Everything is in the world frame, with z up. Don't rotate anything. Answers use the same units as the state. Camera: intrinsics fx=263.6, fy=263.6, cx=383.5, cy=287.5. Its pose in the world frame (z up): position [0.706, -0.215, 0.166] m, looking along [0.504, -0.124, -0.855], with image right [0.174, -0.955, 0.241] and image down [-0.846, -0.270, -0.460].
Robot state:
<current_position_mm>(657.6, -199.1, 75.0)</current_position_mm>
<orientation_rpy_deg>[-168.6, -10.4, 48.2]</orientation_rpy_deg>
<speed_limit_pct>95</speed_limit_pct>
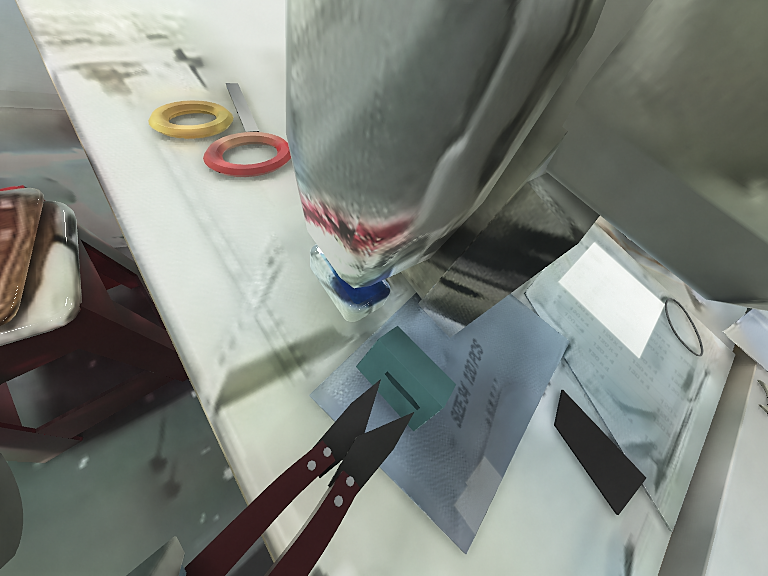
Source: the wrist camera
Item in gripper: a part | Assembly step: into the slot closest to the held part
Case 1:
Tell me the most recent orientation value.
[-168.6, -10.4, 48.2]
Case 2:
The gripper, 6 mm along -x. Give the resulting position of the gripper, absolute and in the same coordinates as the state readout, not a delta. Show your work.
Now at (657.6, -199.1, 75.0)
Move by (-6.0, 0.0, 0.0)
x: 657.6 - 6.0 = 651.6
y: -199.1 + 0.0 = -199.1
z: 75.0 + 0.0 = 75.0
So: (651.6, -199.1, 75.0)
